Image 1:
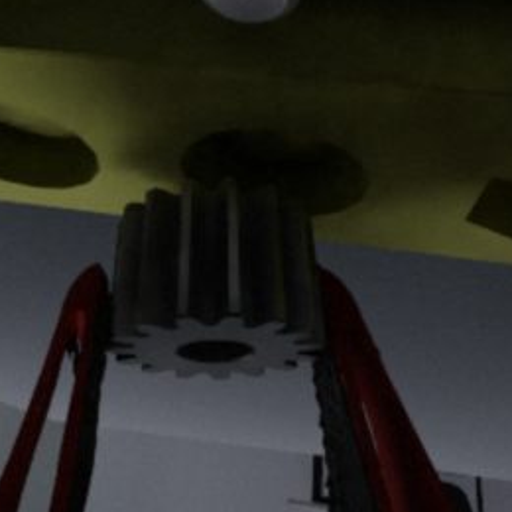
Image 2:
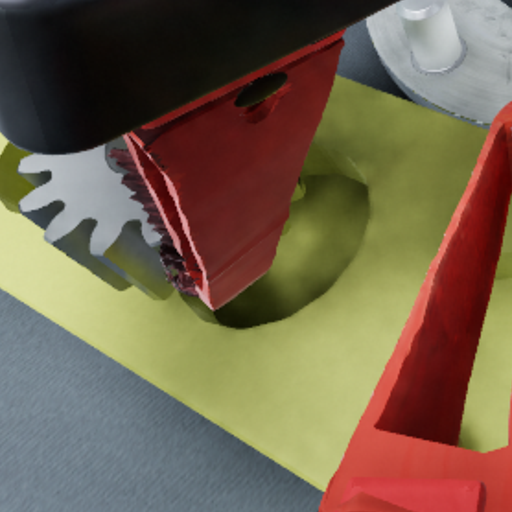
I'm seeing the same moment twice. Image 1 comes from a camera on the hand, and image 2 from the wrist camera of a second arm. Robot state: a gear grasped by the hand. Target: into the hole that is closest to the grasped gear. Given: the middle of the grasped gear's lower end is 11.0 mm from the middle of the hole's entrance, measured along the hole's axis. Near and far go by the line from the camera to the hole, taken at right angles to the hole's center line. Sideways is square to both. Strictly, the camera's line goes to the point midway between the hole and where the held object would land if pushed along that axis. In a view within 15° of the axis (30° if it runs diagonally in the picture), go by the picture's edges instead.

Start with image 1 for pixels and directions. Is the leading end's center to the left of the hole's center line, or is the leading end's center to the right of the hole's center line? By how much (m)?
left, 0.012 m

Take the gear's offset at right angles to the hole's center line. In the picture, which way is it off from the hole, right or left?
left

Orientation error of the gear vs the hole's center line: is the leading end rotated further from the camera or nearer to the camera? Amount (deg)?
further, 3 degrees

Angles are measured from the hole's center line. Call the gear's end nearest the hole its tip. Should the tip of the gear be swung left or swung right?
It should be swung right.

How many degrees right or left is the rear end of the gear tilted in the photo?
9° right.

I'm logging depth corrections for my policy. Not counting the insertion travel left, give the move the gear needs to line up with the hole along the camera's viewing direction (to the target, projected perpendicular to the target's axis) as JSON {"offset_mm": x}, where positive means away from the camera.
{"offset_mm": -4}

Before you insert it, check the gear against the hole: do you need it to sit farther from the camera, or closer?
Closer
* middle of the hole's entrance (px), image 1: (272, 177)
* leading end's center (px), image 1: (215, 223)
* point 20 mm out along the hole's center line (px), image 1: (264, 267)
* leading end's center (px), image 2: (202, 198)
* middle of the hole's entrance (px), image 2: (275, 226)
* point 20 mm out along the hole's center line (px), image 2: (233, 185)
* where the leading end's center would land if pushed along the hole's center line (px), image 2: (226, 219)
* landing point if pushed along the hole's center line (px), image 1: (222, 177)

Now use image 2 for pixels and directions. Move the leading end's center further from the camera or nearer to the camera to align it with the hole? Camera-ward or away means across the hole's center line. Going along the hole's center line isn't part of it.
nearer

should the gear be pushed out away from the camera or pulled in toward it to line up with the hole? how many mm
pulled in toward the camera, 11 mm
